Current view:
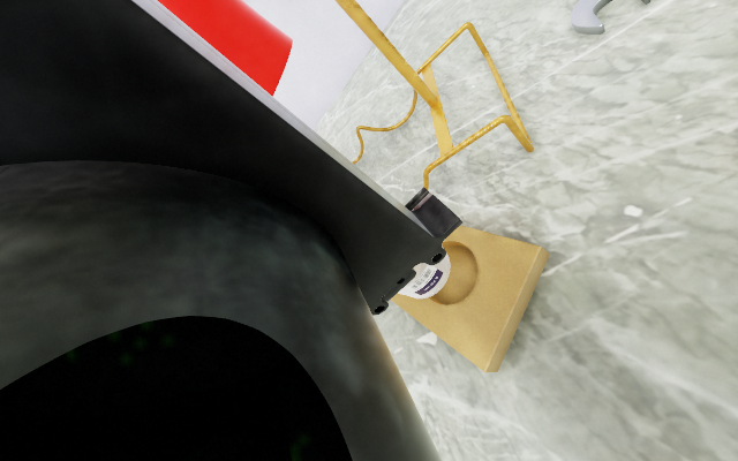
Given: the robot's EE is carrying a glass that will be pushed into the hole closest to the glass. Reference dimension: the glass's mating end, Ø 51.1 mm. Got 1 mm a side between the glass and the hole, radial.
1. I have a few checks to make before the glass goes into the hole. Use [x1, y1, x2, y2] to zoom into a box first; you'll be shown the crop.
[370, 190, 530, 350]
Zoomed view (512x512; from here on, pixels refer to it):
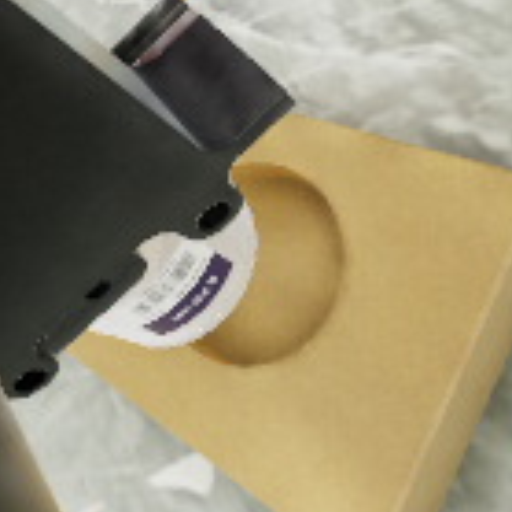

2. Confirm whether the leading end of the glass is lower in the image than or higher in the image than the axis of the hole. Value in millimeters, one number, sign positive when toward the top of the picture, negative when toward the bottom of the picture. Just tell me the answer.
-6

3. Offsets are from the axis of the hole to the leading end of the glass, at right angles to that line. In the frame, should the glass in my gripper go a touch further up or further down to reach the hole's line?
up

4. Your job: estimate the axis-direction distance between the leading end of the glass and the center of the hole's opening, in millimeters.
11

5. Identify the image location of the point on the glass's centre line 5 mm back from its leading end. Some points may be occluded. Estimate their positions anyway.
[160, 249]

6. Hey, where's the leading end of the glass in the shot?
[171, 256]

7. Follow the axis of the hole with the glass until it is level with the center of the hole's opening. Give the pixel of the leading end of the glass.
[195, 265]

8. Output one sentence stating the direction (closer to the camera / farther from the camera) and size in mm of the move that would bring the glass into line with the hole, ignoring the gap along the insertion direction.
Move it 13 mm closer to the camera.

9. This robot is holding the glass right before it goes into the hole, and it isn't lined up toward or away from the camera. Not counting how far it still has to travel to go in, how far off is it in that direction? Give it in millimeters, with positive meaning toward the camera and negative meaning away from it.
-13 mm

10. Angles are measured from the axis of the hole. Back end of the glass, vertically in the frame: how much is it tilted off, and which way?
8°, up

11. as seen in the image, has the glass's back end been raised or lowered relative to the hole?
it's been raised.

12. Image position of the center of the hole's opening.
[242, 260]

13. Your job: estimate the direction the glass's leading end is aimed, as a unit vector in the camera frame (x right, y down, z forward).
[0.68, 0.45, 0.58]
